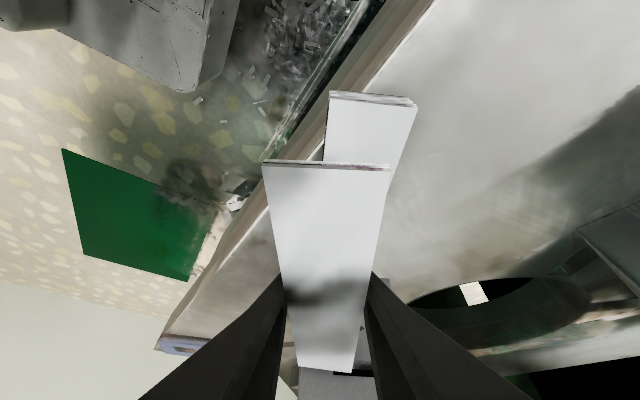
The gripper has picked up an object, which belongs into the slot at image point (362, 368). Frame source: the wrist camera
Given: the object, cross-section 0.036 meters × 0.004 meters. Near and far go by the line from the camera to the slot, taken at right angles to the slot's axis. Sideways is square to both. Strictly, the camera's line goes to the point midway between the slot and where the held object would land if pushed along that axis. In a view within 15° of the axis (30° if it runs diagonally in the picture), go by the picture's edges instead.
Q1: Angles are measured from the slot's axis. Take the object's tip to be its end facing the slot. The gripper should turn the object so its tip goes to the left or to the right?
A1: So the tip goes to the left.
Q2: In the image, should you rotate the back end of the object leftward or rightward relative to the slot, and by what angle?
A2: Rightward, 8°
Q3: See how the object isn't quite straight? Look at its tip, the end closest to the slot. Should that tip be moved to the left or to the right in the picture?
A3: Left
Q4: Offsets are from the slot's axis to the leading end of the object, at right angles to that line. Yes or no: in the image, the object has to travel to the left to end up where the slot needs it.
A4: No
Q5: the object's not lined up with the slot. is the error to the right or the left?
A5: to the left
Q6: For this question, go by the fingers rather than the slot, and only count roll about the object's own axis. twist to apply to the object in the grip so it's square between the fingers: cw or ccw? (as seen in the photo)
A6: ccw
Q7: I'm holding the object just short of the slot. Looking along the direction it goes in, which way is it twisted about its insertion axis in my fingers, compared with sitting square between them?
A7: Clockwise
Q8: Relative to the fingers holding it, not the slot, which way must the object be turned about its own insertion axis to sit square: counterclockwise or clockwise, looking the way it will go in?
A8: Counterclockwise
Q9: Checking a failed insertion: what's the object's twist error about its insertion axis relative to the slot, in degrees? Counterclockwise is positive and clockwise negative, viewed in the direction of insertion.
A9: -5°
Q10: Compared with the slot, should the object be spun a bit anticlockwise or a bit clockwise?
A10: anticlockwise
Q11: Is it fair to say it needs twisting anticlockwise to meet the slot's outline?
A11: Yes
